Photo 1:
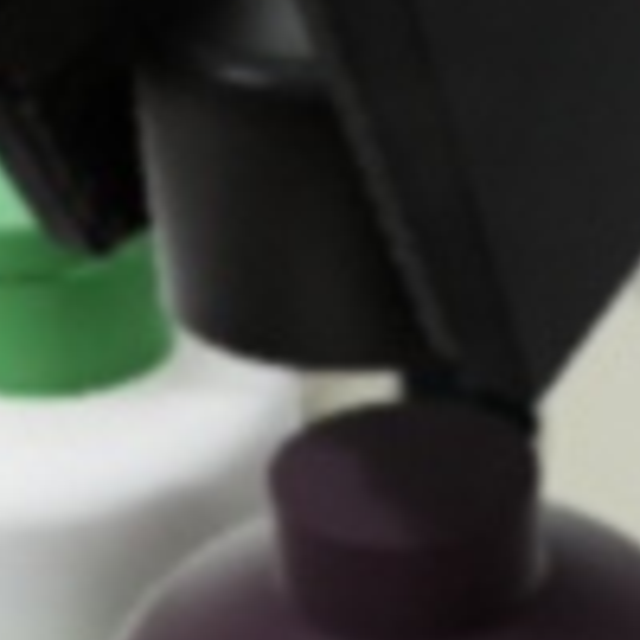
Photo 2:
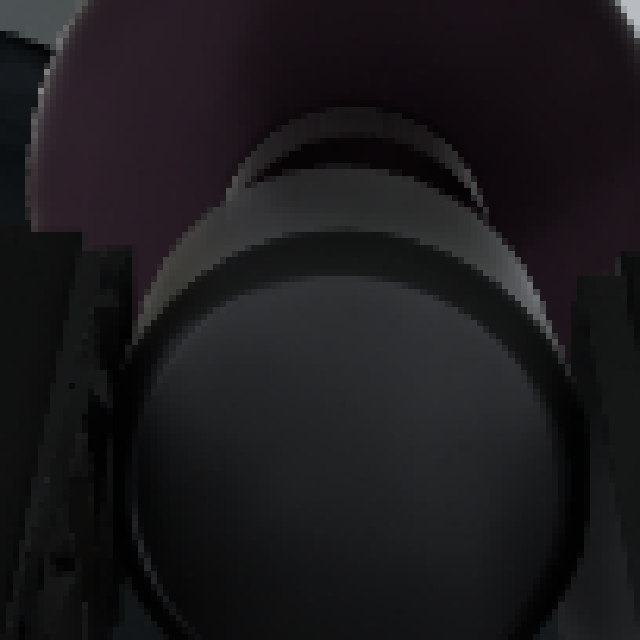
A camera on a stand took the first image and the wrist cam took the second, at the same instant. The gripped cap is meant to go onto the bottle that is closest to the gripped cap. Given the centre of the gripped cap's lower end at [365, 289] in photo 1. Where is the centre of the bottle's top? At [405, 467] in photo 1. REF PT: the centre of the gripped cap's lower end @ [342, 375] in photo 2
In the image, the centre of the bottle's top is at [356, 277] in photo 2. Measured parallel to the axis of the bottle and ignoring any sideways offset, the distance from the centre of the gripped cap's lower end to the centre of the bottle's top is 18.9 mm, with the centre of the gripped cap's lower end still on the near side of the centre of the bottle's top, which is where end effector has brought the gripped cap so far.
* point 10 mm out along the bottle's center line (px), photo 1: [398, 375]
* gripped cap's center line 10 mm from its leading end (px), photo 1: [359, 177]
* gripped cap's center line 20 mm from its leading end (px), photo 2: [345, 469]
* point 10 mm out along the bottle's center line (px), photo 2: [359, 316]
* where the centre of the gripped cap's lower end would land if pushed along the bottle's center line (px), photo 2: [339, 294]
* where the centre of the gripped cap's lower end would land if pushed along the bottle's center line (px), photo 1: [381, 470]
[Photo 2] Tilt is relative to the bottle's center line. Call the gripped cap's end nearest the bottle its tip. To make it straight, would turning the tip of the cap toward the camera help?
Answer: Yes
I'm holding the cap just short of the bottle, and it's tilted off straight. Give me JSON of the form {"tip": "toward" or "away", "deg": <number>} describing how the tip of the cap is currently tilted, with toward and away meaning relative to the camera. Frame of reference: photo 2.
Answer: {"tip": "away", "deg": 4}
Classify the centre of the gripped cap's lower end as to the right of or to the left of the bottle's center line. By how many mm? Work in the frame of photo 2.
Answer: left, 2 mm
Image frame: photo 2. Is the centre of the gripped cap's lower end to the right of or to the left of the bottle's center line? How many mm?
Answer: left, 2 mm
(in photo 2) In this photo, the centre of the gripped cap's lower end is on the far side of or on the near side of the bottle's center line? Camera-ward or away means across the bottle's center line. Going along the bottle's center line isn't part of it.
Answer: far side
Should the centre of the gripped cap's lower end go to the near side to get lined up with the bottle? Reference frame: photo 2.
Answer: yes
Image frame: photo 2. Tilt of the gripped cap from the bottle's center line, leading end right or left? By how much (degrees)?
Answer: 0 degrees
